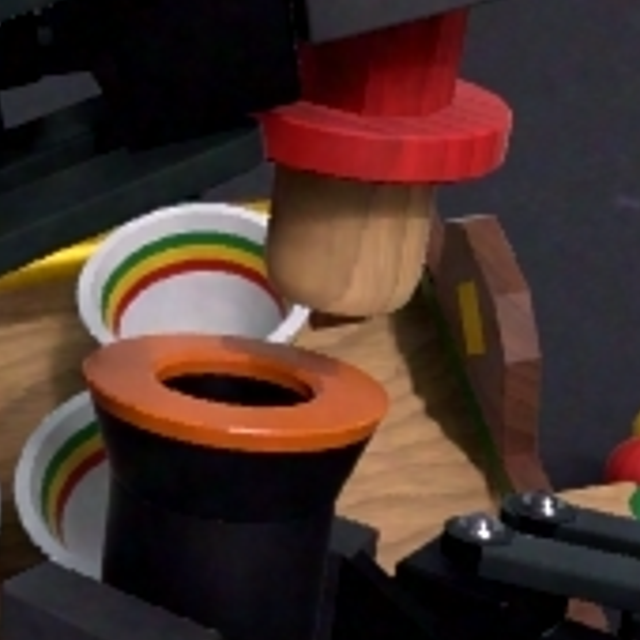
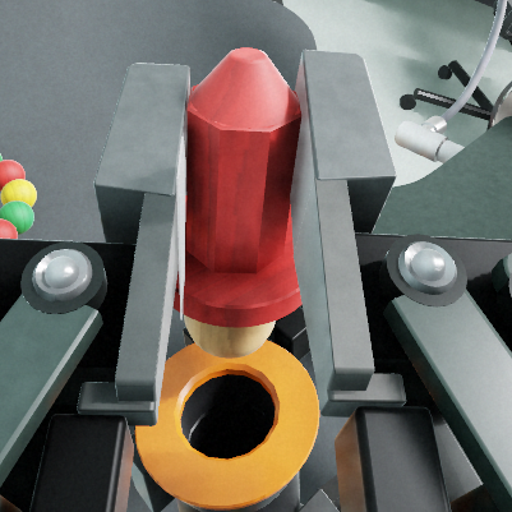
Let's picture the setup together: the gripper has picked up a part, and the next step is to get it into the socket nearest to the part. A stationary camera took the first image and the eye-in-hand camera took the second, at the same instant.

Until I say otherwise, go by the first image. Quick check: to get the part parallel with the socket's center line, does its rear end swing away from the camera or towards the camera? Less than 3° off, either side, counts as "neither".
Away

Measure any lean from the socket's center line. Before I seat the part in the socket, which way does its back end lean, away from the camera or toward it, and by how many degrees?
Toward the camera, by 8 degrees.

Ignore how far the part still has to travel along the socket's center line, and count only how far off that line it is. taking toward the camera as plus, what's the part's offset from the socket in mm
-1.7 mm

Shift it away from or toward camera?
Toward

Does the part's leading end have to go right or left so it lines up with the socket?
Left
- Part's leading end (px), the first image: [337, 289]
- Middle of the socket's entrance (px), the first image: [235, 377]
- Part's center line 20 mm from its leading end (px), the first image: [371, 70]
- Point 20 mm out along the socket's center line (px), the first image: [262, 160]
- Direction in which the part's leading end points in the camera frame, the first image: [-0.07, 0.90, 0.43]
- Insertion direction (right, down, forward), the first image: [-0.08, 0.95, 0.30]
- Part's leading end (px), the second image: [229, 324]
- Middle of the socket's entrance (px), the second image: [227, 408]
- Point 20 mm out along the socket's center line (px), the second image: [213, 316]
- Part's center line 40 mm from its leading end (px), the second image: [245, 97]
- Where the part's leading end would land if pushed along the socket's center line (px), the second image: [233, 361]
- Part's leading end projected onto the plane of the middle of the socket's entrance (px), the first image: [324, 383]
